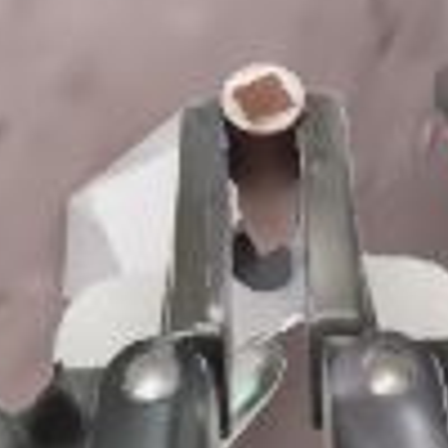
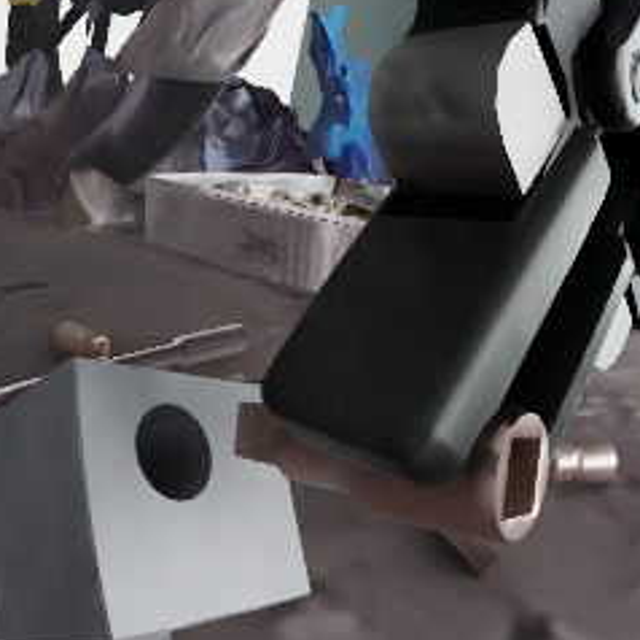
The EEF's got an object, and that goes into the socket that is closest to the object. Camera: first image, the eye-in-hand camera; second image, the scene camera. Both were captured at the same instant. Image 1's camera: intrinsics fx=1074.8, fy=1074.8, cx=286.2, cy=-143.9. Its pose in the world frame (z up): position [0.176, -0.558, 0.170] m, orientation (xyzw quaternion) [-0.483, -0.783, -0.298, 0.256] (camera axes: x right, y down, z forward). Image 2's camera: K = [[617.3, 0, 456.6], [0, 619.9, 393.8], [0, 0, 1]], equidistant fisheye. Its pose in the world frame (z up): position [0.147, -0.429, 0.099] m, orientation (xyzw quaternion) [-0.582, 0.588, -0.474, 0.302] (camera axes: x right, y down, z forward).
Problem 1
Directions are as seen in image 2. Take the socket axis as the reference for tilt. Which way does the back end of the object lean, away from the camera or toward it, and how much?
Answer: Toward the camera, 11 degrees.
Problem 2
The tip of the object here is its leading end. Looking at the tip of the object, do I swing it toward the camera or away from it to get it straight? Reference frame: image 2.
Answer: Toward
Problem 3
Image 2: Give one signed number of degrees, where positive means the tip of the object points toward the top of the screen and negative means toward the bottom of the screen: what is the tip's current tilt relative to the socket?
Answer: 20
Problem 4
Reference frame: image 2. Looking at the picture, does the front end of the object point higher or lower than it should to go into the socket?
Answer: higher
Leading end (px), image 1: [269, 232]
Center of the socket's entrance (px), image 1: [265, 250]
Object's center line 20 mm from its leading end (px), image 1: [265, 157]
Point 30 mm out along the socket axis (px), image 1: [280, 220]
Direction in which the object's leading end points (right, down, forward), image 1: [0.01, 0.76, 0.65]
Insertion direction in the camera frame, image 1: [-0.09, 0.46, 0.88]
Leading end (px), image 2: [254, 429]
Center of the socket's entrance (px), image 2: [175, 451]
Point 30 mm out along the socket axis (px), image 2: [356, 385]
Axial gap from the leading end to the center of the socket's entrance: 14.9 mm
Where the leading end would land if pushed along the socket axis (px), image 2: [176, 457]
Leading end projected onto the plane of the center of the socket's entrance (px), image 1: [262, 246]
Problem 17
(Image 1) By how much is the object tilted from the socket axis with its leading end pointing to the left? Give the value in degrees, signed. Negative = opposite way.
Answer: -6
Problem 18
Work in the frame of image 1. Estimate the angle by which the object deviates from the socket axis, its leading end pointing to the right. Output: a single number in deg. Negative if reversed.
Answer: 6
